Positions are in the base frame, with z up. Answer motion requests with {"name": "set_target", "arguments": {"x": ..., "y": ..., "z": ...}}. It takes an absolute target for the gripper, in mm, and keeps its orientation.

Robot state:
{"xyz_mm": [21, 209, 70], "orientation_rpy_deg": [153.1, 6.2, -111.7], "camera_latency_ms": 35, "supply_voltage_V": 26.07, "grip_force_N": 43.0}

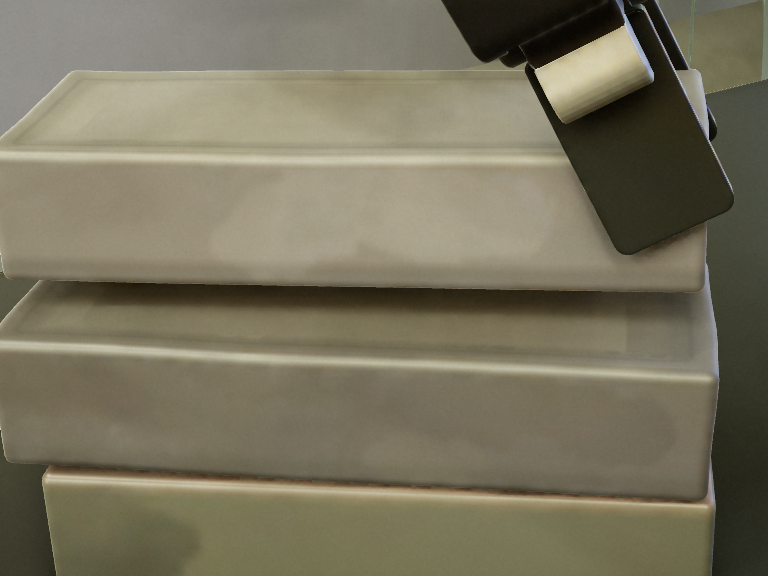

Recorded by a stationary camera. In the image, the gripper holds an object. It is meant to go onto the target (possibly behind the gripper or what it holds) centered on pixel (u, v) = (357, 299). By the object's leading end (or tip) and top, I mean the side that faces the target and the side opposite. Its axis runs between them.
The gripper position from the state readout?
[21, 209, 70]
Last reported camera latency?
35 ms
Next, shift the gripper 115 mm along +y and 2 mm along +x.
{"name": "set_target", "arguments": {"x": 23, "y": 324, "z": 70}}
